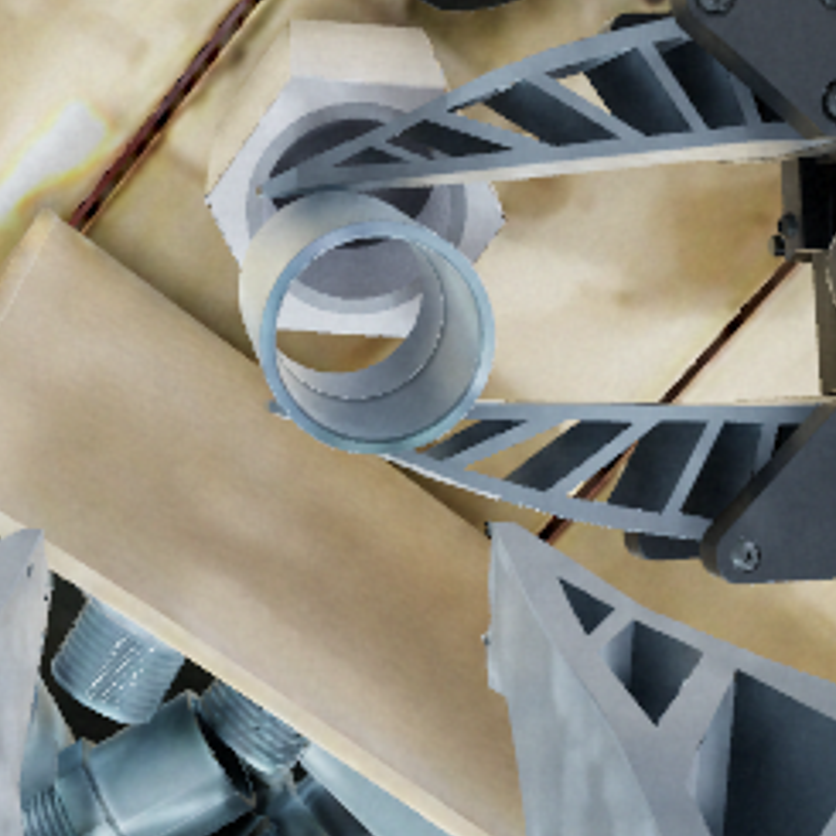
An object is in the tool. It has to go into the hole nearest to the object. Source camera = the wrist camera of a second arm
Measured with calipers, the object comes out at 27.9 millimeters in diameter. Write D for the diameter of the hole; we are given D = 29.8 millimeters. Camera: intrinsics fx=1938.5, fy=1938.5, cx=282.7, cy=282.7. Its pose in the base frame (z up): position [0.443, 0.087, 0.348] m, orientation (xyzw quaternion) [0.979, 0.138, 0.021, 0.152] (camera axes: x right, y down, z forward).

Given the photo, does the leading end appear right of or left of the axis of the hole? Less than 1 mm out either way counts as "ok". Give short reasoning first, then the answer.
Leading end at (337, 288), hole at (356, 210)
Gap along the axis ≈ 35.0 mm
Pushed straight in, it lands at (331, 221)
Its miss has a component of 26.0 px left
Scale that way ≈ 6.29 px/mm
Offset = 26.0 / 6.29 = 4.1 mm
Final answer: Left

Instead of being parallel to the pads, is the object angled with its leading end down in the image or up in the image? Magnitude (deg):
Up, 9°

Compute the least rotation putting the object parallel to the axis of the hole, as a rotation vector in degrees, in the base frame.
[11, -1, 0]

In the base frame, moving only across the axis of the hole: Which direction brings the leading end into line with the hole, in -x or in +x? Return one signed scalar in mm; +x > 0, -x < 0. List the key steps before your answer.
Move right ≈ 4.1 mm, along [0.92, 0.39, 0.00]
Move away from the camera ≈ -1.4 mm, along [0.39, -0.92, 0.00]
x: 4.1 × 0.92 + -1.4 × 0.39 = 3.2 mm
Final answer: 3.2

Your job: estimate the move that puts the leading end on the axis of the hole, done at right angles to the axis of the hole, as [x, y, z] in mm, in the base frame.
[3.3, 2.9, 0.0]

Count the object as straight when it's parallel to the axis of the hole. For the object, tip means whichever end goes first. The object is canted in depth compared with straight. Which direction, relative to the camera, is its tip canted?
Away from the camera

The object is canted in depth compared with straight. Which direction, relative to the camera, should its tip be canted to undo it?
Toward the camera

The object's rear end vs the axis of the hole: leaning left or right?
Right

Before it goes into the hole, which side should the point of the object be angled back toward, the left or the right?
It should be angled back toward the right.

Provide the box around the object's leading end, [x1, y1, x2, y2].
[238, 190, 434, 385]

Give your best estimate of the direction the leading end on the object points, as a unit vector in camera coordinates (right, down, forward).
[-0.07, -0.12, 0.99]
